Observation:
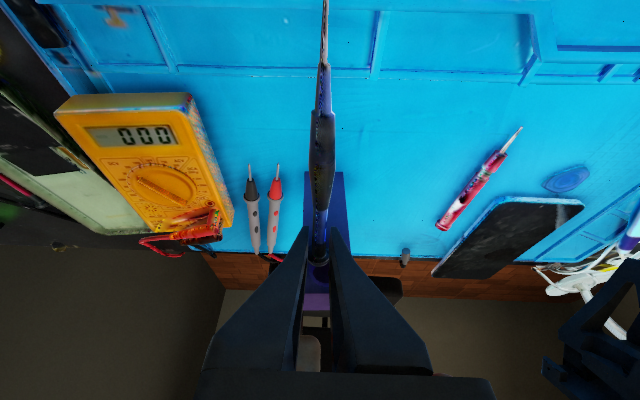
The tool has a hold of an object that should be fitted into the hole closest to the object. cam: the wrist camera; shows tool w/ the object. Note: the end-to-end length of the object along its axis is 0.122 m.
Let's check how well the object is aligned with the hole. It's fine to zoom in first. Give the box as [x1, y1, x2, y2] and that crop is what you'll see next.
[240, 180, 360, 300]
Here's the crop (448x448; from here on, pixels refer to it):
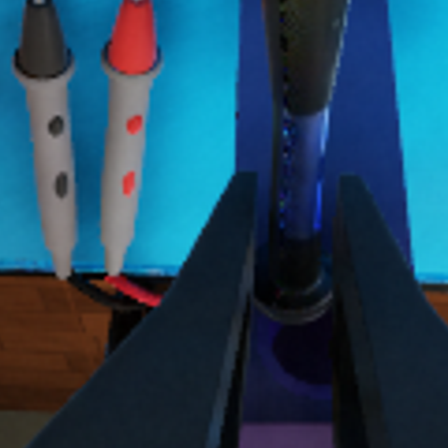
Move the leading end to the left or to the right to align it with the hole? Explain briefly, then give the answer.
Leading end at (292, 288), hole at (322, 332)
Gap along the axis ≈ 11.4 mm
Pushed straight in, it lands at (290, 321)
Its miss has a component of 32.0 px to the left
Scale that way ≈ 6.36 px/mm
Offset = 32.0 / 6.36 = 5.0 mm
Answer: right
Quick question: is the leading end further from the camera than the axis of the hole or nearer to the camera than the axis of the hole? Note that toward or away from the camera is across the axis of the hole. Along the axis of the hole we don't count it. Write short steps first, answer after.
Leading end at (292, 288), hole at (322, 332)
Gap along the axis ≈ 11.4 mm
Pushed straight in, it lands at (290, 321)
Its miss has a component of 9.0 px further from the camera
Scale that way ≈ 6.0 px/mm
Offset = 9.0 / 6.0 = 1.5 mm
Answer: further
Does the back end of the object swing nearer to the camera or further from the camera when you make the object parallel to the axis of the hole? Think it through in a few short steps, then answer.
If it were straight, the object would be seen about 26° from end-on
It's seen about 37° from end-on
Its back end leans 37 - 26 = 11° further from the camera, so its leading end points nearer to the camera
Answer: nearer
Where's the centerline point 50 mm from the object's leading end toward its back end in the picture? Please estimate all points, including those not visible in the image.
(301, 22)
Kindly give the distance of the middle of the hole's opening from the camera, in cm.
15.8 cm
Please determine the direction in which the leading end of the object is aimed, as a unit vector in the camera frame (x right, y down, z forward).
[-0.03, 0.76, 0.65]
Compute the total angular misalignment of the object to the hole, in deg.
11 degrees
